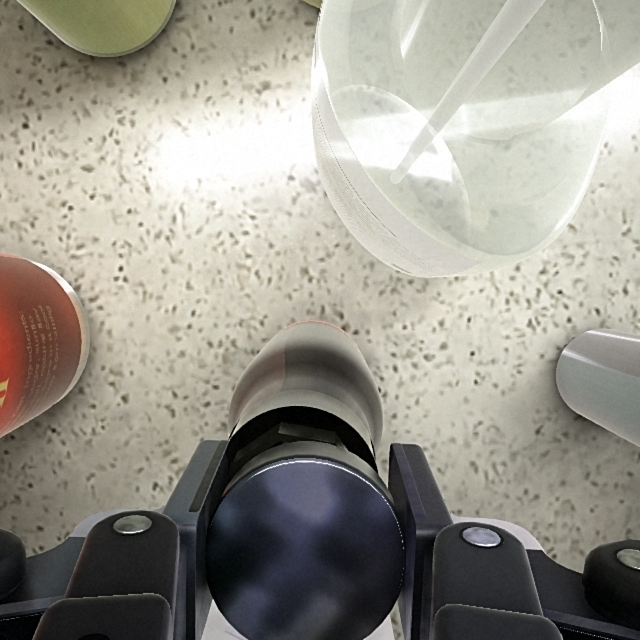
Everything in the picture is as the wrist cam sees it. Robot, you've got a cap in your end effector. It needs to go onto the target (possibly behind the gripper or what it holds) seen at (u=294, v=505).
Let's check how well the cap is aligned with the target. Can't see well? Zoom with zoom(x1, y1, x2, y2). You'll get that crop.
zoom(170, 280, 530, 640)
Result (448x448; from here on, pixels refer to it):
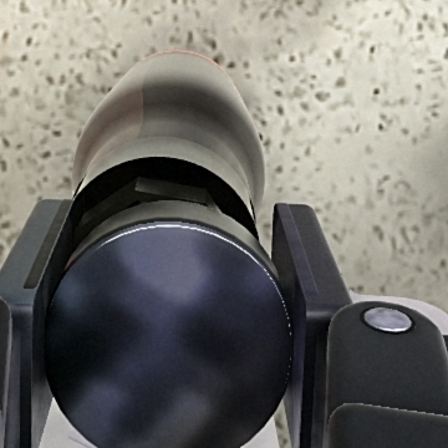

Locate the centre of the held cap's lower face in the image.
(170, 312)

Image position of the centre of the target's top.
(155, 280)

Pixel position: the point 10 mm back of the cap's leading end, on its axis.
(168, 339)

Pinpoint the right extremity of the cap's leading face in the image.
(284, 323)

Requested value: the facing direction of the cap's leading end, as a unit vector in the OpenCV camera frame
[0.01, -0.02, 1.00]

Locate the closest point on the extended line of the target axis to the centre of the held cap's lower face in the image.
(154, 288)

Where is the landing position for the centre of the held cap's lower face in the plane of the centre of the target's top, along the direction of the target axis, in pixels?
(171, 304)

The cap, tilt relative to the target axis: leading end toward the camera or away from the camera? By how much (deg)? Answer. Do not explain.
Away, 3 deg

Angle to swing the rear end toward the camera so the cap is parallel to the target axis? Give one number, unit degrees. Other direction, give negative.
-3

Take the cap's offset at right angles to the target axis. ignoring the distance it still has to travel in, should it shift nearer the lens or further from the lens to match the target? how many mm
nearer the lens, 3.3 mm

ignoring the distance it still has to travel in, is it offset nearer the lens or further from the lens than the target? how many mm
further from the lens, 3.3 mm
